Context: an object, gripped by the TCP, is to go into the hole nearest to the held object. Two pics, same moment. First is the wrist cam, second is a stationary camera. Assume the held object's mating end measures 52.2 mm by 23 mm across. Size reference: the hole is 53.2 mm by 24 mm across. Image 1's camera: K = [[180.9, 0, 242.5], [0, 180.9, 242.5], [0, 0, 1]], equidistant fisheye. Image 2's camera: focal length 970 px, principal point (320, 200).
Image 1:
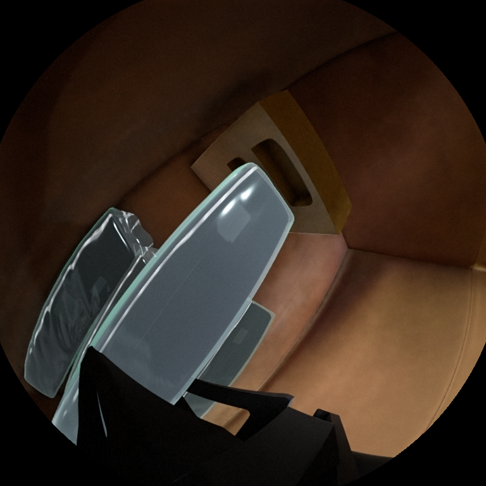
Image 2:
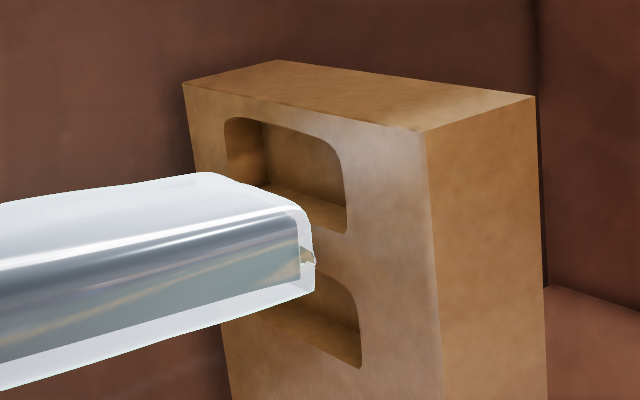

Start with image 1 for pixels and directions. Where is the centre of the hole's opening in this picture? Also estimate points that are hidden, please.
(284, 175)
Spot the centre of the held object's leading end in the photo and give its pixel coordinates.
(267, 195)
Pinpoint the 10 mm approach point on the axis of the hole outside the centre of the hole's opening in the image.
(276, 183)
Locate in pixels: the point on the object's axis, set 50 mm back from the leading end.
(222, 253)
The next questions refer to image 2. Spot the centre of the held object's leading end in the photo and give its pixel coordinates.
(251, 225)
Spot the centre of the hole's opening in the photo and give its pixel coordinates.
(280, 169)
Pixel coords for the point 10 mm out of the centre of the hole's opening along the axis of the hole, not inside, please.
(247, 180)
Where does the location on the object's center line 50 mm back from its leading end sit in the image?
(61, 278)
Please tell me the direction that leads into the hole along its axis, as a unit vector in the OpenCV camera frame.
[0.80, -0.27, 0.54]
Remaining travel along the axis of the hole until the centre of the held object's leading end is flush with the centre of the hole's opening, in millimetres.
13.5 mm
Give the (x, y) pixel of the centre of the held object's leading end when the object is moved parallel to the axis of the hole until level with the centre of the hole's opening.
(295, 210)
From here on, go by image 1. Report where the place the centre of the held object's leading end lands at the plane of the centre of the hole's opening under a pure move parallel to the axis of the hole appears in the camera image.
(278, 183)
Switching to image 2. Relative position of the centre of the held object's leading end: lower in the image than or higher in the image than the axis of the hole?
lower
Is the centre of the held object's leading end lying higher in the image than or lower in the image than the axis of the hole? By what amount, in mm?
lower, 11.0 mm
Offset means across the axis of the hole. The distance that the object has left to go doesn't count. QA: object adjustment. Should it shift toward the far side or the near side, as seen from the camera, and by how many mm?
Far side, 0.9 mm
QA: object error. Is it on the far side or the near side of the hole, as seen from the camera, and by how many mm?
Near side, 0.9 mm
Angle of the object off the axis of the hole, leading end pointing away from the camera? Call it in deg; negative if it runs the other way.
+3
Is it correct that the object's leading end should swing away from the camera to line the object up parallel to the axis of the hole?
no
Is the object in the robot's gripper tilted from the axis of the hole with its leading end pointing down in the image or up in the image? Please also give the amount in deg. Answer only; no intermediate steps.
down, 3 degrees
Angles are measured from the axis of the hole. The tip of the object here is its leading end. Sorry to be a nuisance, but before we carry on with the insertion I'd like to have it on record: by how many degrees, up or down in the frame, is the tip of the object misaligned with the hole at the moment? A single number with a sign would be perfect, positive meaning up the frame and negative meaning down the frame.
-3°
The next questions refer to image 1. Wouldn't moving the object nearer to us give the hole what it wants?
Yes
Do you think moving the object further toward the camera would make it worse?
No
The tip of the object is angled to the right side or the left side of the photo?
It is angled to the left side.
